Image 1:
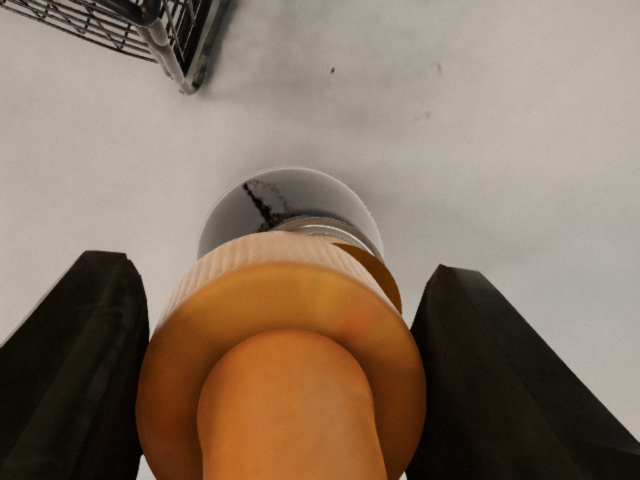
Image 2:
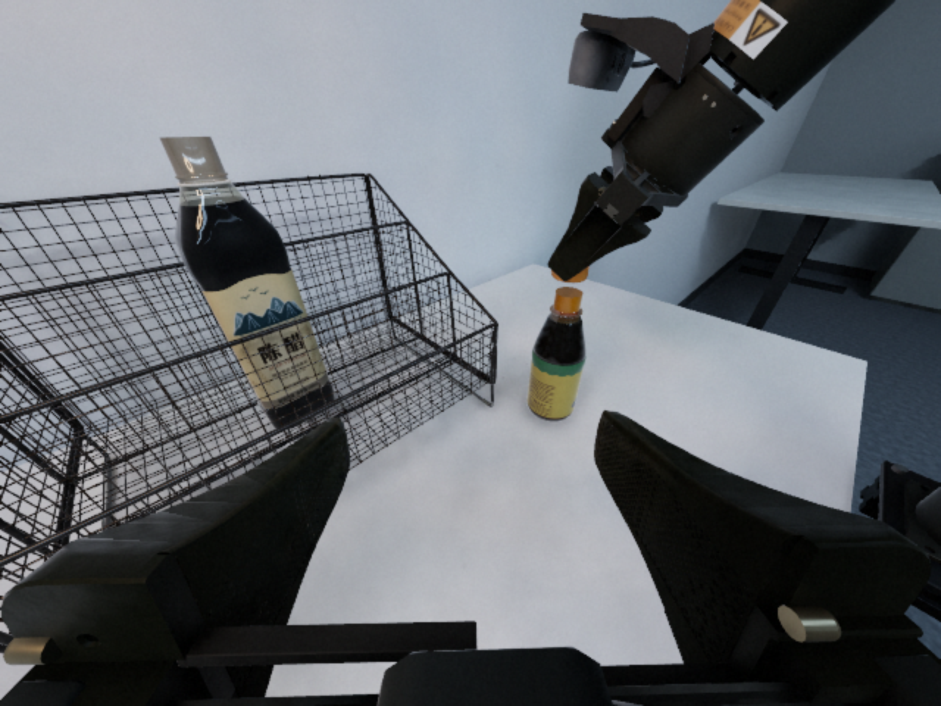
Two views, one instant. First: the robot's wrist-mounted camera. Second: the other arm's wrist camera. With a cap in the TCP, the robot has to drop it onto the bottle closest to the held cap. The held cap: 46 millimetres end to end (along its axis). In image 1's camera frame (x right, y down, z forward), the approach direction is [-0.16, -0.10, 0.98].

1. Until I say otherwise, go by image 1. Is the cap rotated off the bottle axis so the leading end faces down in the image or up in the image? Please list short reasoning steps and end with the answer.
Leading end at (277, 346)
30 mm back along its center line: (293, 465)
If it were straight, that would be at (307, 452)
The difference has a component of 11.9 px down in the image
At about 11.79 px/mm, that's 11.9 / 11.79 = 1.0 mm
Its rear end leans asin(1.0 / 30) = 2° that way, so its leading end points up in the image
Answer: up
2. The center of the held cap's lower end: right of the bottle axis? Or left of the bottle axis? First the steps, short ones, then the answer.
Leading end at (277, 346), bottle at (332, 314)
Gap along the axis ≈ 20.3 mm
Pushed straight on, it lands at (267, 312)
Its miss has a component of 64.6 px left
Scale that way ≈ 5.75 px/mm
Offset = 64.6 / 5.75 = 11.2 mm
Answer: left
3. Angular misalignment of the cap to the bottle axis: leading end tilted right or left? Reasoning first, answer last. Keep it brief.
Leading end at (277, 346)
30 mm back along its center line: (293, 465)
If it were straight, that would be at (307, 452)
The difference has a component of 14.5 px left
At about 12.29 px/mm, that's 14.5 / 12.29 = 1.2 mm
Its rear end leans asin(1.2 / 30) = 2° that way, so its leading end points right
Answer: right
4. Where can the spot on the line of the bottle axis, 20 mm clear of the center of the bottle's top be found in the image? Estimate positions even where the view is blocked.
(358, 347)
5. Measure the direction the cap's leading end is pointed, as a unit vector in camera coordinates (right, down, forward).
[-0.12, -0.13, 0.98]
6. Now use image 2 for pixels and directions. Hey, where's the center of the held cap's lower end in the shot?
(568, 275)
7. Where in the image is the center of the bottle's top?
(569, 292)
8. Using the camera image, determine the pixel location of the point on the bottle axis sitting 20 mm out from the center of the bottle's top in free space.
(572, 271)
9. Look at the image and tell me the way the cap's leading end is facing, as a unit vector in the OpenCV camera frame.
[0.00, 0.79, 0.61]
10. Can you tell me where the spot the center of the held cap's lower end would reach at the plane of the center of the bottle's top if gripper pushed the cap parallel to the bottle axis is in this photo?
(565, 296)
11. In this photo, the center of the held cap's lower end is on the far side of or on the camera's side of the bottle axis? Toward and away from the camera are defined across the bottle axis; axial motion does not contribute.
camera's side
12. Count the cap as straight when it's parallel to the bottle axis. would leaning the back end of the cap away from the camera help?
yes
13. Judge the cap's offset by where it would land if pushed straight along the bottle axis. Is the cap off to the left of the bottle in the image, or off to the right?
It's off to the left.
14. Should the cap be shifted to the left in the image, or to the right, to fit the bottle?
It should be shifted to the right.
